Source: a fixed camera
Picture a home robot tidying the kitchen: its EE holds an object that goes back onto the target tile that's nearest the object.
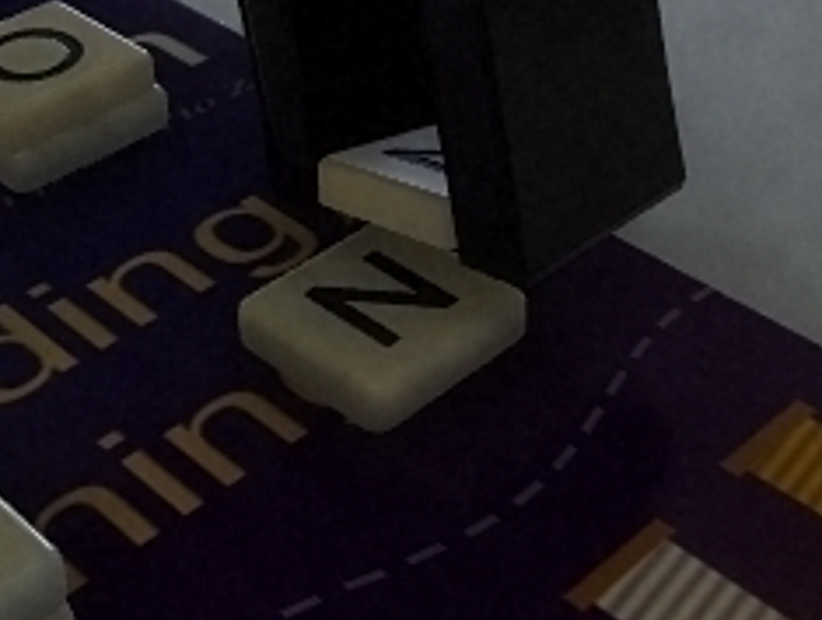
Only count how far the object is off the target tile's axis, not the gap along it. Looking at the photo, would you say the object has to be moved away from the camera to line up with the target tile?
No
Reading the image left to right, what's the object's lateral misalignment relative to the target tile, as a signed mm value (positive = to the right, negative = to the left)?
+7.3 mm
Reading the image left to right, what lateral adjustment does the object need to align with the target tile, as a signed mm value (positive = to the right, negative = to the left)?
-7.3 mm
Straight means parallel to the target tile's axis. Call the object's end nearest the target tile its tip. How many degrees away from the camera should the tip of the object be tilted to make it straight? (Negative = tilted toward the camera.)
15°
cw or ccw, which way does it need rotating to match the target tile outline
ccw
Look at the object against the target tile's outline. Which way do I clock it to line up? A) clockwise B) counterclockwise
B
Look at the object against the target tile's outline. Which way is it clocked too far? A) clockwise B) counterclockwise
A
